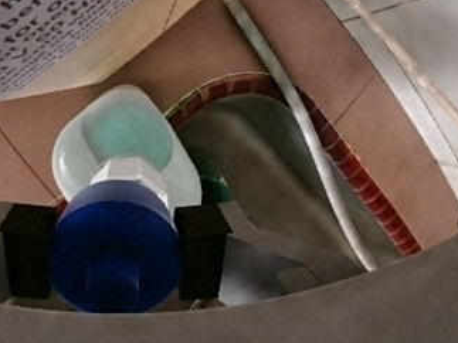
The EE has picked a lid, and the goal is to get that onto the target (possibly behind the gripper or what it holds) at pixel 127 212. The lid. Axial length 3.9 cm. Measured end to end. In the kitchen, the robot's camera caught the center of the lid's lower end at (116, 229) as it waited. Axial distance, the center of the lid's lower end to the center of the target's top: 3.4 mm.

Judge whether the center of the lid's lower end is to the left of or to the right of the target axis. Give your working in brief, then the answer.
Leading end at (116, 229), target at (127, 212)
Gap along the axis ≈ 3.4 mm
Pushed straight on, it lands at (116, 224)
Its miss has a component of 9.6 px to the left
Scale that way ≈ 3.73 px/mm
Offset = 9.6 / 3.73 = 2.6 mm
Final answer: left
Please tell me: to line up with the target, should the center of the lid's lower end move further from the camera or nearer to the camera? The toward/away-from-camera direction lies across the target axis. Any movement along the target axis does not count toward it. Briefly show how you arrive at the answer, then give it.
Leading end at (116, 229), target at (127, 212)
Gap along the axis ≈ 3.4 mm
Pushed straight on, it lands at (116, 224)
Its miss has a component of 12.3 px further from the camera
Scale that way ≈ 3.24 px/mm
Offset = 12.3 / 3.24 = 3.8 mm
Final answer: nearer
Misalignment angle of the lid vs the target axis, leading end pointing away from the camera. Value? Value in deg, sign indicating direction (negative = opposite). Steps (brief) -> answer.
If it were straight, the lid would be seen about 24° from end-on
It's seen about 19° from end-on
Its tail end leans 24 - 19 = 5° nearer to the camera, so its leading end points further from the camera
Final answer: +5
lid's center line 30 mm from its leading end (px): (112, 277)
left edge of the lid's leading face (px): (61, 225)
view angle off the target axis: 21°
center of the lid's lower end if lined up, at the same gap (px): (127, 217)
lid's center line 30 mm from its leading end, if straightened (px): (111, 287)
